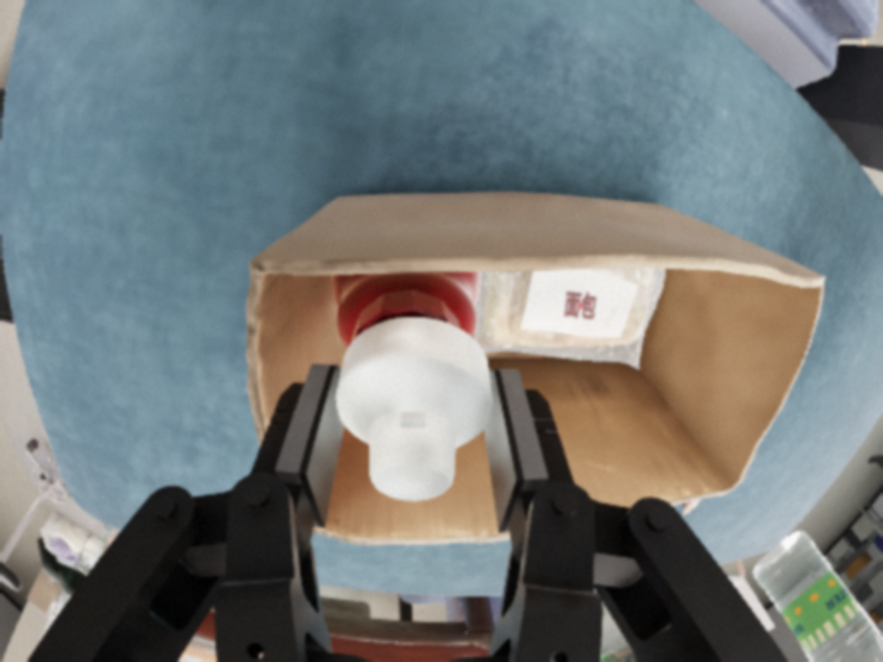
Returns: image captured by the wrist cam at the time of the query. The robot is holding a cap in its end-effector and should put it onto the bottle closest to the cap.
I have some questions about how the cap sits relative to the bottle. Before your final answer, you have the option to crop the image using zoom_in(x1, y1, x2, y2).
zoom_in(250, 190, 570, 510)
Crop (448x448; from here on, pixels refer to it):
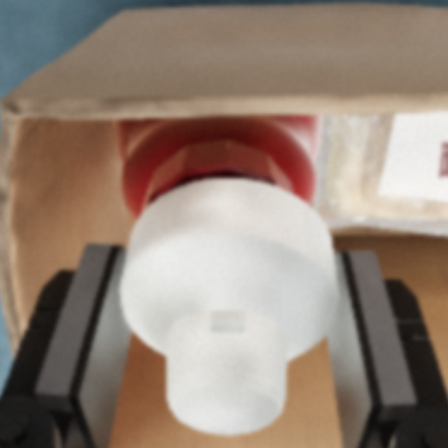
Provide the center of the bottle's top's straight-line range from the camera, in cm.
12.0 cm
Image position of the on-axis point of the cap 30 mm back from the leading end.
(226, 383)
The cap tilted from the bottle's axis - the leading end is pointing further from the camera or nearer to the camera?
Nearer
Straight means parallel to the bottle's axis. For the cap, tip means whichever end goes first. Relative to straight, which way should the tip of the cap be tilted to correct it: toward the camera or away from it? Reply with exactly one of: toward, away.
away
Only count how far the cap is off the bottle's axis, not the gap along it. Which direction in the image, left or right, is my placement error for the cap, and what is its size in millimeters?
Right, 2 mm
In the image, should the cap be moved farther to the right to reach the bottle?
No
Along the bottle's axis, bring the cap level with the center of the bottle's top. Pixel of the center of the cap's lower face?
(230, 240)
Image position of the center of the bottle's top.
(220, 239)
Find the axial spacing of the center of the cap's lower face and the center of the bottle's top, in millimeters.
6 mm
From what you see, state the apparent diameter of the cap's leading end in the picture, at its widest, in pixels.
201 px
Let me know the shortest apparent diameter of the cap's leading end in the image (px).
141 px
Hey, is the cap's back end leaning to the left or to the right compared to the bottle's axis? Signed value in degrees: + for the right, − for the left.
-3.8
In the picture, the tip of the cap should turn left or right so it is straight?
left
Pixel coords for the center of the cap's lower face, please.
(231, 256)
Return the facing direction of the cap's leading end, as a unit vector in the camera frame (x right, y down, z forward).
[-0.02, -0.65, 0.76]
